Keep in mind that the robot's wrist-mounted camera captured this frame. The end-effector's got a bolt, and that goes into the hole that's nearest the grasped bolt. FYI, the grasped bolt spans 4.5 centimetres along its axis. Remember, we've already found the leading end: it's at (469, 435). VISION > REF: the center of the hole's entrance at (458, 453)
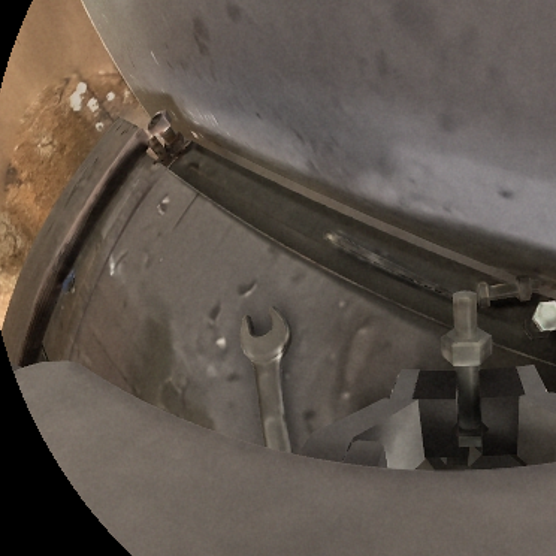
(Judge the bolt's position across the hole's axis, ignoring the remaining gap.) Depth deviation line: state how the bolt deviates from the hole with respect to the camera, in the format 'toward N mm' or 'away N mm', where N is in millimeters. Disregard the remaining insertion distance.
away 3 mm
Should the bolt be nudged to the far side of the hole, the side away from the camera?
No
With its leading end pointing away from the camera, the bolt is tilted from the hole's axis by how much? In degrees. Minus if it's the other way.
7
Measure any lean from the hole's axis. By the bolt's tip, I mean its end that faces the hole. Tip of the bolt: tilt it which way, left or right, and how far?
5° to the left
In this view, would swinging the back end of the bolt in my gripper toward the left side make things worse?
Yes
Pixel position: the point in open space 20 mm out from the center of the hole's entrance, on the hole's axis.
(463, 395)
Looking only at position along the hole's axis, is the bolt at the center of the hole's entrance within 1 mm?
No
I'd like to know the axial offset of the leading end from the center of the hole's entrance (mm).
4 mm
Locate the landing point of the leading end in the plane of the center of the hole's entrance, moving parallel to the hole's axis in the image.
(468, 447)
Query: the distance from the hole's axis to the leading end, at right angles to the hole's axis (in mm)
4 mm
